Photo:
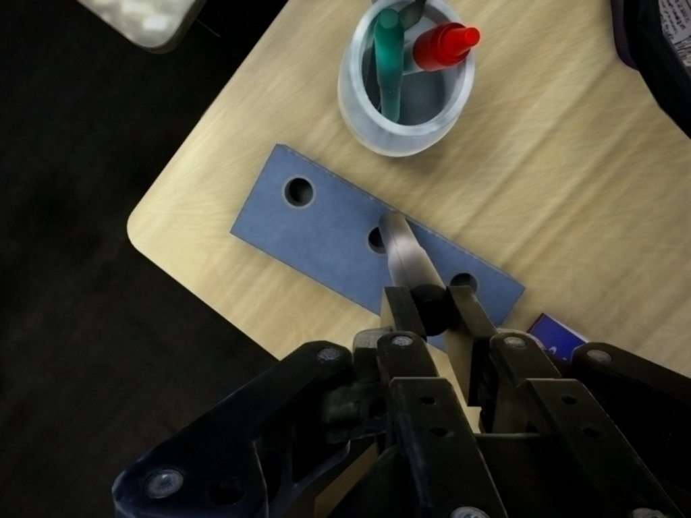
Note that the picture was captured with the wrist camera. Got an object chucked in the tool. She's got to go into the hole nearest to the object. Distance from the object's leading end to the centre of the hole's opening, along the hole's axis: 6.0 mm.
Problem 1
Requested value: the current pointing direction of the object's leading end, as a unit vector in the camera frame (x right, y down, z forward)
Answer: [-0.02, -0.31, 0.95]
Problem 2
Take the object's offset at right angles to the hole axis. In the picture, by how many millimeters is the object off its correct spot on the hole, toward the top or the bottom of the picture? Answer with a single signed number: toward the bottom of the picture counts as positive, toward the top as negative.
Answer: -9.7 mm
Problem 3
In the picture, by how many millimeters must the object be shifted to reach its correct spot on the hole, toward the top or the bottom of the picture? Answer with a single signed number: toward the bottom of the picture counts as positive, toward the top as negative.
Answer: +9.7 mm
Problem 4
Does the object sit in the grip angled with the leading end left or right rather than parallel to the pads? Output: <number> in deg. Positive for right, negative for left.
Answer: 0
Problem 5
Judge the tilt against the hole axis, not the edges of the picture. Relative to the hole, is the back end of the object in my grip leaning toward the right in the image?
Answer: Yes
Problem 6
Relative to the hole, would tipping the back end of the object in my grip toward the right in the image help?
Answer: No
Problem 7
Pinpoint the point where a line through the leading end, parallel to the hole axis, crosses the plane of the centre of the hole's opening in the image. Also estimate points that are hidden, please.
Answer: [391, 222]
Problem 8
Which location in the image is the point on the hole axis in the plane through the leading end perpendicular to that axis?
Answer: [382, 241]
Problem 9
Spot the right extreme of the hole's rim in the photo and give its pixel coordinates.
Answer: [396, 240]
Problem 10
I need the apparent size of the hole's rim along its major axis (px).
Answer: 28 px
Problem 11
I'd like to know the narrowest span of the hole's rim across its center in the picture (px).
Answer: 28 px
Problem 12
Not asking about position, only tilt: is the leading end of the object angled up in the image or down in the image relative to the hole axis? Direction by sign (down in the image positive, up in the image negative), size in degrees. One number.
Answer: -7
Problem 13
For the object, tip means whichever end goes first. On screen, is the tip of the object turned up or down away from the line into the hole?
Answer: up
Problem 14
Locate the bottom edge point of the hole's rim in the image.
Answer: [382, 253]
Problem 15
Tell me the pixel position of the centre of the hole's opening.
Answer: [382, 239]
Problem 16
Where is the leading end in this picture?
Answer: [391, 224]
